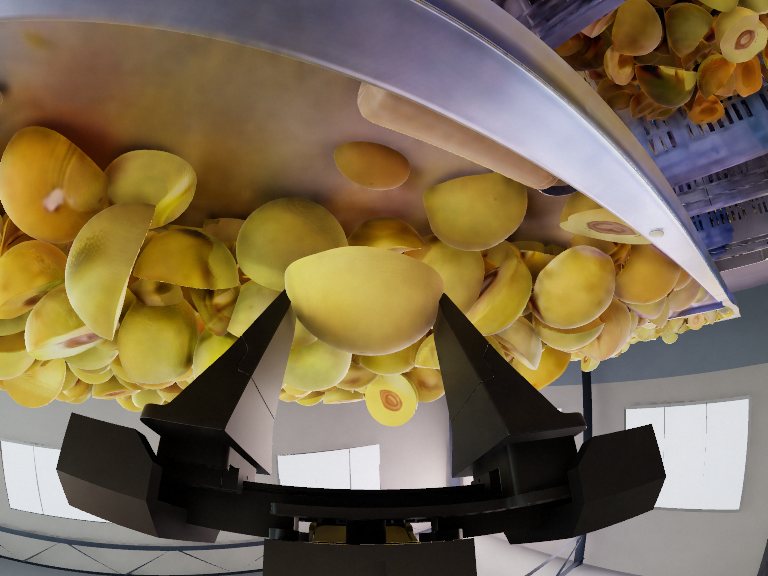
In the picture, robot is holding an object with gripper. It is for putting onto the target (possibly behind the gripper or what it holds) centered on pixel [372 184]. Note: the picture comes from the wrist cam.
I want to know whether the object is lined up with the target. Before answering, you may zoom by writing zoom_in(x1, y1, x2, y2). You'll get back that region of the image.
zoom_in(240, 110, 510, 380)
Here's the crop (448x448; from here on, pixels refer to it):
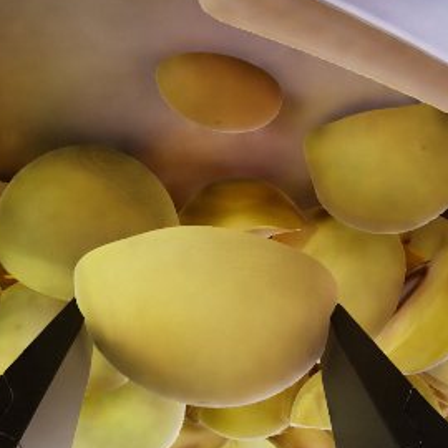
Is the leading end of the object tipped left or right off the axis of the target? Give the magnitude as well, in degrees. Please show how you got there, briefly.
Leading end at x=209, y=291
20 mm back along its center line: x=210, y=366
If it were straight, that would be at x=211, y=369
The difference has a component of 1.0 px left
At about 4.08 px/mm, that's 1.0 / 4.08 = 0.2 mm
Its tail end leans asin(0.2 / 20) = 1° that way, so its leading end points right
Answer: 1° right
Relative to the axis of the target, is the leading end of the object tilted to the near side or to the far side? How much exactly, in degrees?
11° to the far side
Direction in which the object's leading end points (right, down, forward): [-0.02, -0.91, 0.41]
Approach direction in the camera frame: [-0.03, -0.97, 0.23]
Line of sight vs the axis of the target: 60°
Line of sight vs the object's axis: 65°
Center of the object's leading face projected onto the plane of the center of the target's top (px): x=207, y=123
